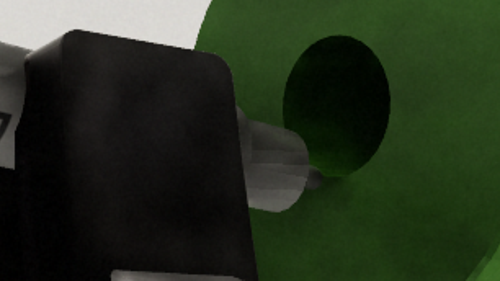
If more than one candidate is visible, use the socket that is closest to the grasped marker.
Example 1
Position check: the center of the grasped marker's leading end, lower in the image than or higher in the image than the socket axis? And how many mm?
9 mm lower

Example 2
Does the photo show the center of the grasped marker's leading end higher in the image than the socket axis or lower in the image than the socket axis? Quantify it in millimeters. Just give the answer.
9 mm lower

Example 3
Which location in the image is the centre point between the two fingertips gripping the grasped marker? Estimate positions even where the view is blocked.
[78, 82]

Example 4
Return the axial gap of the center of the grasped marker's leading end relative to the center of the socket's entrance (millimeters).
1

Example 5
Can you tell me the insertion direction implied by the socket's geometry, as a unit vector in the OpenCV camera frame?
[0.70, 0.17, 0.70]

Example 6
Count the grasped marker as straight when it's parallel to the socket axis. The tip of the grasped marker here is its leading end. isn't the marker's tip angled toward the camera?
yes

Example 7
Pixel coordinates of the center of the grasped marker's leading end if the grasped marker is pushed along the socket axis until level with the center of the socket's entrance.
[323, 180]

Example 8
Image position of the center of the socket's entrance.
[334, 105]

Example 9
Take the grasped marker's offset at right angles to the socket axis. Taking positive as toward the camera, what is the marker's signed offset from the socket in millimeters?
-1 mm

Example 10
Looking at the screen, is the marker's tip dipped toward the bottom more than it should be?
Yes

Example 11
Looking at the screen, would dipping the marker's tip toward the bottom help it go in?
No

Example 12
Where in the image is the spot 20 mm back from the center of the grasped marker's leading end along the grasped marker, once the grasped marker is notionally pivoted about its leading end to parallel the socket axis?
[198, 174]

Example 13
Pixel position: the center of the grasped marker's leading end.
[319, 179]

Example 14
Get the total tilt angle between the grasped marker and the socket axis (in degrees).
9
